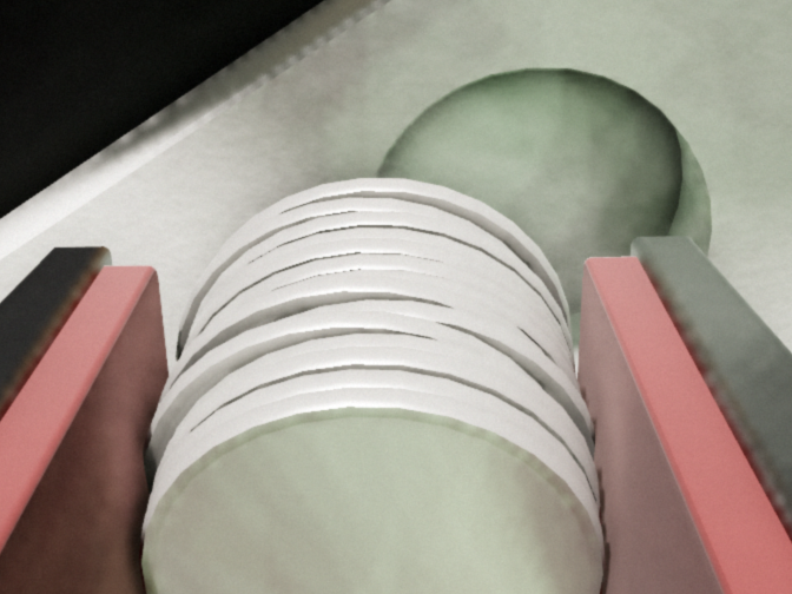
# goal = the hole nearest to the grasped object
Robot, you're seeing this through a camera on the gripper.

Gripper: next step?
Swing the grasped object's rear end 9 degrees toward the camera, pivoting on its leading end. Shift the grasped object 12.2 mm right and 1.9 mm away from the camera. Then push it straight in.
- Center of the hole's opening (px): [536, 238]
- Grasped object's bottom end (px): [376, 346]
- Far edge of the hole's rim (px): [544, 390]
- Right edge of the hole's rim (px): [713, 221]
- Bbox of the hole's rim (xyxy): [364, 68, 711, 386]
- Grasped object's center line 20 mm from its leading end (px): [368, 565]
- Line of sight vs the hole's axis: 23 degrees
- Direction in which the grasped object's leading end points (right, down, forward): [0.02, -0.65, 0.76]

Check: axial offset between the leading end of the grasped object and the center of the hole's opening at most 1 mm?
No
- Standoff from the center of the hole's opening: 20.4 mm
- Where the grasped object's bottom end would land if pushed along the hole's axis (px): [383, 231]
